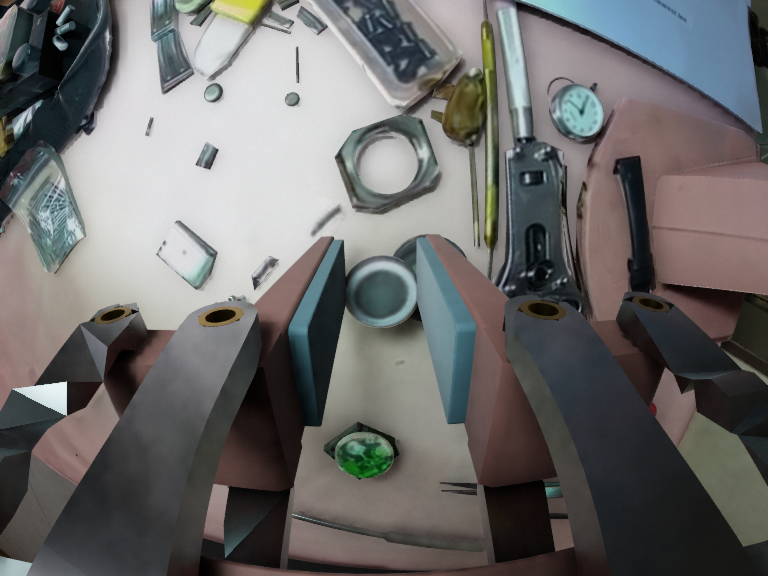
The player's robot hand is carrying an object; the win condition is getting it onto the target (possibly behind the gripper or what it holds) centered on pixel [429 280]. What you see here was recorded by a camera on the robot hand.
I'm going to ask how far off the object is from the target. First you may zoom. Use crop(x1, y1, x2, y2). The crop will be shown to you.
crop(230, 130, 500, 400)
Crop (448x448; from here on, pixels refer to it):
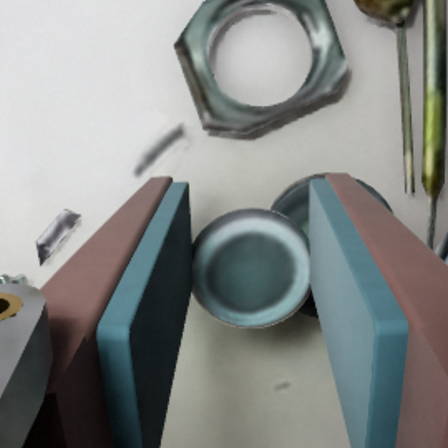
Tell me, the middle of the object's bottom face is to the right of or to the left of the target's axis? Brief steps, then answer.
Leading end at (251, 267), target at (331, 249)
Gap along the axis ≈ 19.8 mm
Pushed straight on, it lands at (251, 246)
Its miss has a component of 80.5 px to the left
Scale that way ≈ 4.5 px/mm
Offset = 80.5 / 4.5 = 17.9 mm
Answer: Left
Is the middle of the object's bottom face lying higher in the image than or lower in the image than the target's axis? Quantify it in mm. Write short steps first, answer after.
Leading end at (251, 267), target at (331, 249)
Gap along the axis ≈ 19.8 mm
Pushed straight on, it lands at (251, 246)
Its miss has a component of 2.6 px toward the top of the picture
Scale that way ≈ 4.42 px/mm
Offset = 2.6 / 4.42 = 0.6 mm
Answer: Higher, 0.6 mm
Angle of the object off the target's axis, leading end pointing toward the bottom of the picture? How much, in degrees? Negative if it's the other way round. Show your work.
Leading end at (251, 267)
10 mm back along its center line: (251, 287)
If it were straight, that would be at (251, 280)
The difference has a component of 7.0 px toward the bottom of the picture
At about 5.58 px/mm, that's 7.0 / 5.58 = 1.3 mm
Its back end leans asin(1.3 / 10) = 7° that way, so its leading end points toward the top of the picture
Answer: -7
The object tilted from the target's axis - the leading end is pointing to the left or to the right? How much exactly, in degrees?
0°
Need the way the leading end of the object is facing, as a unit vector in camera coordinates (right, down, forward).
[-0.02, -0.34, 0.94]
